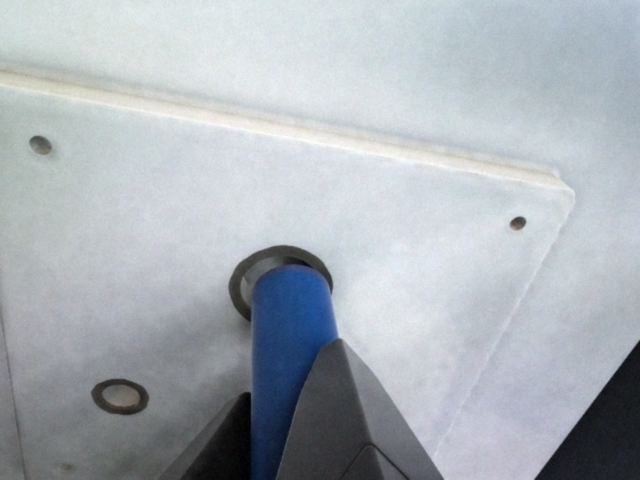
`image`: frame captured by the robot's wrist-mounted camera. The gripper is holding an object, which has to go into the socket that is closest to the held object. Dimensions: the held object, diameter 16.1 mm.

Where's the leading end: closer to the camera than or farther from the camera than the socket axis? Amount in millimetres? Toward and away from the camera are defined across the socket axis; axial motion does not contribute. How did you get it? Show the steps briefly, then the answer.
Leading end at (290, 293), socket at (281, 289)
Gap along the axis ≈ 2.6 mm
Pushed straight in, it lands at (290, 285)
Its miss has a component of 2.9 px closer to the camera
Scale that way ≈ 3.76 px/mm
Offset = 2.9 / 3.76 = 0.8 mm
=> Closer, 0.8 mm

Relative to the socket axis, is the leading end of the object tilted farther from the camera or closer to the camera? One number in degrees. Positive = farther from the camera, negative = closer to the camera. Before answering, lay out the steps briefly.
Leading end at (290, 293)
20 mm back along its center line: (298, 370)
If it were straight, that would be at (296, 366)
The difference has a component of 4.0 px farther from the camera
At about 4.1 px/mm, that's 4.0 / 4.1 = 1.0 mm
Its rear end leans asin(1.0 / 20) = 3° that way, so its leading end points closer to the camera
=> -3

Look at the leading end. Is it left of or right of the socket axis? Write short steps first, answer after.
Leading end at (290, 293), socket at (281, 289)
Gap along the axis ≈ 2.6 mm
Pushed straight in, it lands at (290, 285)
Its miss has a component of 9.4 px right
Scale that way ≈ 4.75 px/mm
Offset = 9.4 / 4.75 = 2.0 mm
=> Right

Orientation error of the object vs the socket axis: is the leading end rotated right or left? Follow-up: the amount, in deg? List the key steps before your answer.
Leading end at (290, 293)
20 mm back along its center line: (298, 370)
If it were straight, that would be at (296, 366)
The difference has a component of 2.1 px right
At about 5.83 px/mm, that's 2.1 / 5.83 = 0.4 mm
Its rear end leans asin(0.4 / 20) = 1° that way, so its leading end points left
=> Left, 1°

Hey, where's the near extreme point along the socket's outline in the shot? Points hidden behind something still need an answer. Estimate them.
(279, 255)

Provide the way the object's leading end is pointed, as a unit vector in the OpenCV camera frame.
[-0.11, -0.57, 0.81]

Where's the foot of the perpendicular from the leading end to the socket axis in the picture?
(281, 297)
